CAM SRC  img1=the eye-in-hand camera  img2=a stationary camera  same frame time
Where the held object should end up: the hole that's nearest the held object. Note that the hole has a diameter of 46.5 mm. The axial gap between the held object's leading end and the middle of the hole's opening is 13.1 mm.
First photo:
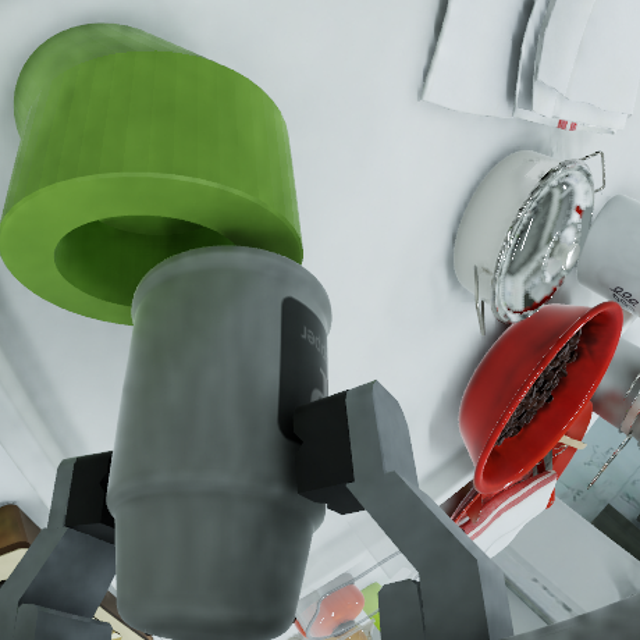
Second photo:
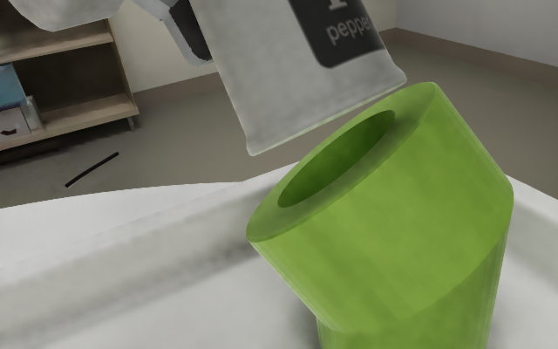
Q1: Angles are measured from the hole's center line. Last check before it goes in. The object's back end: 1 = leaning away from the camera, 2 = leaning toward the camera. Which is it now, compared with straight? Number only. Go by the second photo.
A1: 1

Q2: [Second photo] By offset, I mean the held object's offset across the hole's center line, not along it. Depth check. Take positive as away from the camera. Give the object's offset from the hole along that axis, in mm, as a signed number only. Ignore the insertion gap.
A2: -19

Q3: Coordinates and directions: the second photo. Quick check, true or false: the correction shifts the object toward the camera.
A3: False

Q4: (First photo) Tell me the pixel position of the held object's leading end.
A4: [231, 315]

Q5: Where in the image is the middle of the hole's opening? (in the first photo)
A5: [149, 268]

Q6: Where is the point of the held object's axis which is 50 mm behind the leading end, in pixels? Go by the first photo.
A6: [214, 518]

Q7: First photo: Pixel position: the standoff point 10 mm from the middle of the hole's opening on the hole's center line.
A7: [147, 305]

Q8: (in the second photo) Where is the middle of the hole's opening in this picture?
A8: [333, 157]

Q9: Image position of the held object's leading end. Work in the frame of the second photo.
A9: [327, 120]

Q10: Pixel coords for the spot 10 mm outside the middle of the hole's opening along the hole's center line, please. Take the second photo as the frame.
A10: [313, 133]

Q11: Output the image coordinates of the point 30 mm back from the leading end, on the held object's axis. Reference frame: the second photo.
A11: [279, 18]

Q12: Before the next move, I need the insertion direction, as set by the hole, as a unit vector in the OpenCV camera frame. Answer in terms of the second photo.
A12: [0.64, 0.75, 0.16]

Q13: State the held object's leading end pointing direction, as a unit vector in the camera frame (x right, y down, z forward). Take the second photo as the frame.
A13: [0.43, 0.90, 0.04]

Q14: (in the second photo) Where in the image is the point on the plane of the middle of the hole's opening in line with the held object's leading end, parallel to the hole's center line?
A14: [357, 157]

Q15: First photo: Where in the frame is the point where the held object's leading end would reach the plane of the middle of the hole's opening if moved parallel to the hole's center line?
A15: [230, 266]
